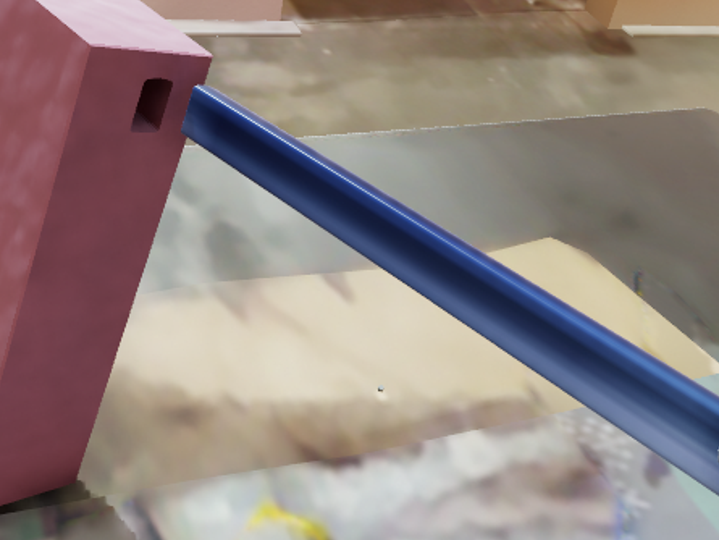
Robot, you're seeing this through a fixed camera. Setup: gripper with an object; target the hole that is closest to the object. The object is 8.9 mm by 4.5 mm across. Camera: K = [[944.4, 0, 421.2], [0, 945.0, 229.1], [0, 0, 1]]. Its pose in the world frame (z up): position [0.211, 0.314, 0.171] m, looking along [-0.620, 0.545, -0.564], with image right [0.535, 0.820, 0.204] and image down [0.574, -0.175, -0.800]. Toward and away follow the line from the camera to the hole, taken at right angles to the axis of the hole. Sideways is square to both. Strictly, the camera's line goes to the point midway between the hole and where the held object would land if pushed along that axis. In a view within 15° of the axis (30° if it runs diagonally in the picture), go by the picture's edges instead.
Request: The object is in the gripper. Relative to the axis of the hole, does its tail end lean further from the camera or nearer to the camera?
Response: nearer
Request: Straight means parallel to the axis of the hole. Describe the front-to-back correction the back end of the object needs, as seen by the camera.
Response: Leaning away from the camera
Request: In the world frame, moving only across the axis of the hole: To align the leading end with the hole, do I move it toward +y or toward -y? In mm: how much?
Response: -y, 4.2 mm
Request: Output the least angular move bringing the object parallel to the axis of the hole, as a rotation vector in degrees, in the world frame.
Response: [-1, 6, 0]
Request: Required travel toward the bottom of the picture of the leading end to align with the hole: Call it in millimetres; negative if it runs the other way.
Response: 4.3
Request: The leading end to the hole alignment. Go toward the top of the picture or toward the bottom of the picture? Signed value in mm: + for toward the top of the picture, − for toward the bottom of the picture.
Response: -4.3
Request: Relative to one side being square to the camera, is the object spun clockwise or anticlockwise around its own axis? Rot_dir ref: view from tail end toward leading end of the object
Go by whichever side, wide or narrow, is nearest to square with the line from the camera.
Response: anticlockwise
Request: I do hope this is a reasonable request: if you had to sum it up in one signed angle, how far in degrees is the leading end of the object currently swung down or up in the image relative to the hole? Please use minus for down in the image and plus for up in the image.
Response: -4°
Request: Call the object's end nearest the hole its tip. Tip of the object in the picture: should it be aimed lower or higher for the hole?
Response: higher
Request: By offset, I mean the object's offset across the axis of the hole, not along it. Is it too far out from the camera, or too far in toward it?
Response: Too far out from the camera, 1.8 mm.
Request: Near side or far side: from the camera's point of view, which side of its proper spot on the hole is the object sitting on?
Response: Far side
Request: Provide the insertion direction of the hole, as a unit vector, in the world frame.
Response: [-0.98, -0.20, 0.00]
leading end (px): (197, 109)
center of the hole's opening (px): (151, 105)
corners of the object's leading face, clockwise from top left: (193, 83), (215, 86), (200, 135), (179, 133)
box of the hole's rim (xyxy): [129, 77, 174, 132]
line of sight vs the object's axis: 41°
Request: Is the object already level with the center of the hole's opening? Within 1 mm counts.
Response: no
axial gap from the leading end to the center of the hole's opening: 6.8 mm
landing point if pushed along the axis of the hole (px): (174, 91)
